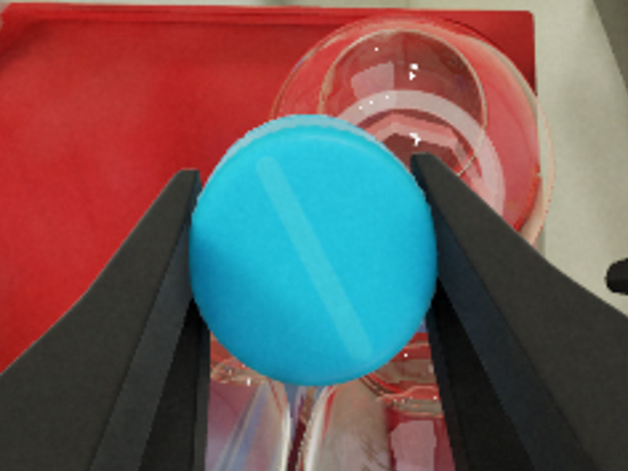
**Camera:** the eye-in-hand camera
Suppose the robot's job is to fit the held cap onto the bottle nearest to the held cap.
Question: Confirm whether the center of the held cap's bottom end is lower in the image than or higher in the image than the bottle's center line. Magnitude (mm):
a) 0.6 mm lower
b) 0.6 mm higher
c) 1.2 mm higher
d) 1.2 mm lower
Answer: d
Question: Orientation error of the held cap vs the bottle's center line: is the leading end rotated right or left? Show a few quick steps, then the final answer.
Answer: Leading end at (308, 223)
20 mm back along its center line: (312, 255)
If it were straight, that would be at (289, 261)
The difference has a component of 23.0 px right
At about 8.81 px/mm, that's 23.0 / 8.81 = 2.6 mm
Its rear end leans asin(2.6 / 20) = 7° that way, so its leading end points left
Final answer: Left
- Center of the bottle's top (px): (406, 208)
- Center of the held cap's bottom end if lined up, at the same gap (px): (407, 217)
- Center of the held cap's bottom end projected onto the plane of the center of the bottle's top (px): (313, 214)
